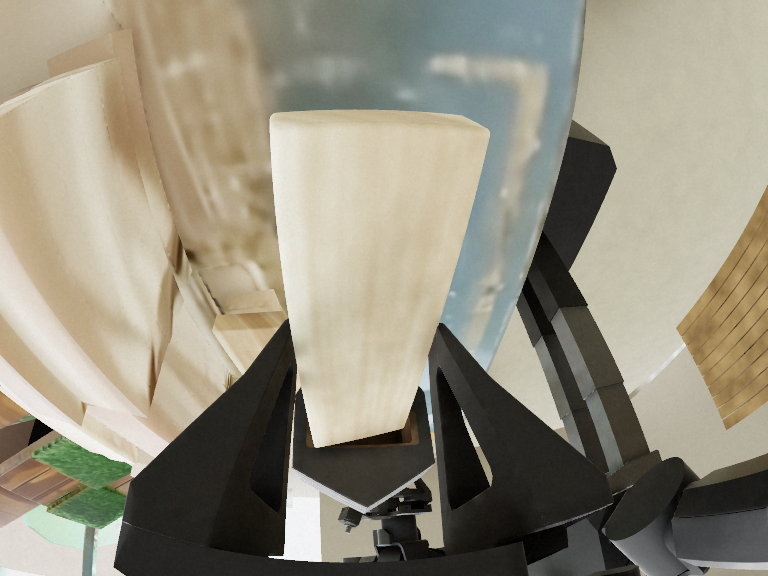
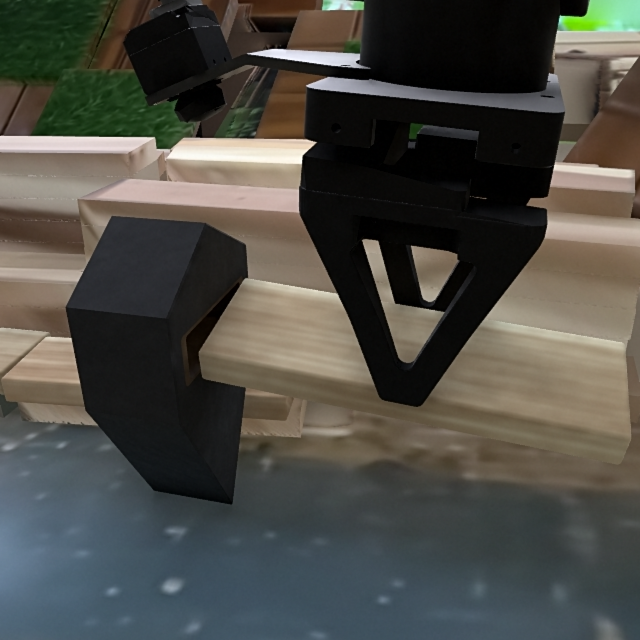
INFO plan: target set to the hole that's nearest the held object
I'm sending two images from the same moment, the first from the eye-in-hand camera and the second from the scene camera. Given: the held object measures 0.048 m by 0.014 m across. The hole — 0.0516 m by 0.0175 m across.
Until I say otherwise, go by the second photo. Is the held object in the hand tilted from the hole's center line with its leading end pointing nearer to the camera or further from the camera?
Nearer
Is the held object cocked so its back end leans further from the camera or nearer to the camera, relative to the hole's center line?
Further
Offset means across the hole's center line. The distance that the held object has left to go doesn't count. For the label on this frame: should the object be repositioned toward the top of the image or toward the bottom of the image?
Bottom
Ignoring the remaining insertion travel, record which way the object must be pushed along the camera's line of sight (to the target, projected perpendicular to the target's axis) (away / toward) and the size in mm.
Toward, 3 mm
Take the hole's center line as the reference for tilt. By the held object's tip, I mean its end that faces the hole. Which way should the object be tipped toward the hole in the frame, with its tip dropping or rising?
dropping
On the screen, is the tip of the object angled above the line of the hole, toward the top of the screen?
Yes
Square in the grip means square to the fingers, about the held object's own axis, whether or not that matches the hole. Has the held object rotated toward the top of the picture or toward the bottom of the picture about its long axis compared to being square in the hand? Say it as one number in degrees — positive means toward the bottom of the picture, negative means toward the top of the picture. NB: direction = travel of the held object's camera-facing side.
15
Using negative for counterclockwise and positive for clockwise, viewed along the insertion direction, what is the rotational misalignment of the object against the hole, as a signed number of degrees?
-13°
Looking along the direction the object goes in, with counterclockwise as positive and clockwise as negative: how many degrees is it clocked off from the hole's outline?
13°
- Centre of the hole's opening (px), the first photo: [362, 429]
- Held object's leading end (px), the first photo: [357, 427]
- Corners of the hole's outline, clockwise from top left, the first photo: [313, 414], [408, 412], [412, 442], [313, 445]
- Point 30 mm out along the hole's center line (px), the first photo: [365, 408]
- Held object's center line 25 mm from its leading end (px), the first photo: [358, 406]
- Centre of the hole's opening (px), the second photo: [216, 327]
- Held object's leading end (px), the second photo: [223, 325]
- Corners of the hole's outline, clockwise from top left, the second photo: [239, 281], [242, 319], [190, 380], [185, 337]
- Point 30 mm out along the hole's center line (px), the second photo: [290, 335]
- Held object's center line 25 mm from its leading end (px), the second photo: [284, 337]
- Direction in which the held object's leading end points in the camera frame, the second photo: [-0.96, -0.17, 0.22]
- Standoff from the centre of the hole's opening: 2 mm
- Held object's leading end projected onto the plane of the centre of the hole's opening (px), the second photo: [219, 325]
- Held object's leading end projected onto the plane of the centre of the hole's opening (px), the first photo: [357, 428]
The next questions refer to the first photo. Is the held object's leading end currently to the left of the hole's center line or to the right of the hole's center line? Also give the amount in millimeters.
3 mm left
